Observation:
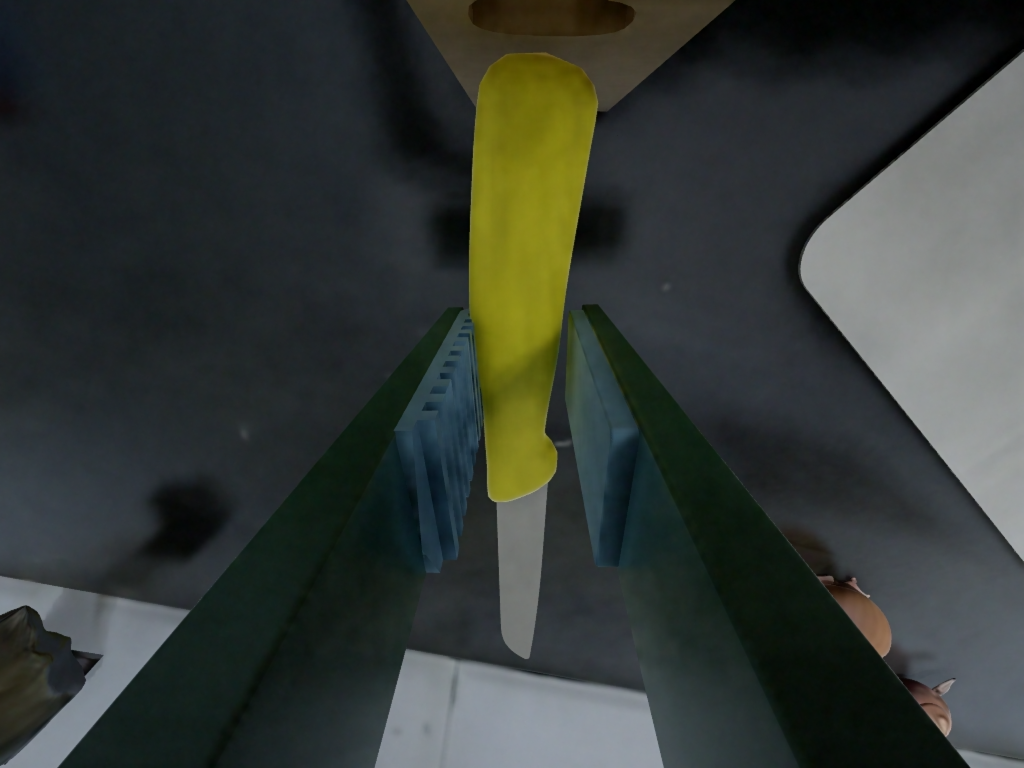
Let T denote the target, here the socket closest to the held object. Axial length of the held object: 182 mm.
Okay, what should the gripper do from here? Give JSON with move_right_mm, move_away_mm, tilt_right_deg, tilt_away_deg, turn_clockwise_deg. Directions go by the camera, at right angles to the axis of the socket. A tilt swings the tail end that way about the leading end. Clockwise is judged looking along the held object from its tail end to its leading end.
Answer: {"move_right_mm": 2.1, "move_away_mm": -1.9, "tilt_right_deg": 1, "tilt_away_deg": 0, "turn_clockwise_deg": 0}
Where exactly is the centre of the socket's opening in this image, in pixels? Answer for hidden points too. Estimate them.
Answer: (551, 18)
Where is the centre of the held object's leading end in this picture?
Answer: (535, 52)
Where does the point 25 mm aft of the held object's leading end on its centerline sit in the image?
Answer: (526, 229)
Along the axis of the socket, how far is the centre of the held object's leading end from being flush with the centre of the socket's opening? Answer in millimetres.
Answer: 3 mm
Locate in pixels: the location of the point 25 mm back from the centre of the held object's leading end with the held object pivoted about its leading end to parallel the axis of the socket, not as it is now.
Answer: (528, 229)
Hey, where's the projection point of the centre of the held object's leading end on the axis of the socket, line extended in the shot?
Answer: (549, 48)
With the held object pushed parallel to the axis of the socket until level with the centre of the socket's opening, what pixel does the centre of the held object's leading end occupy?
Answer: (536, 23)
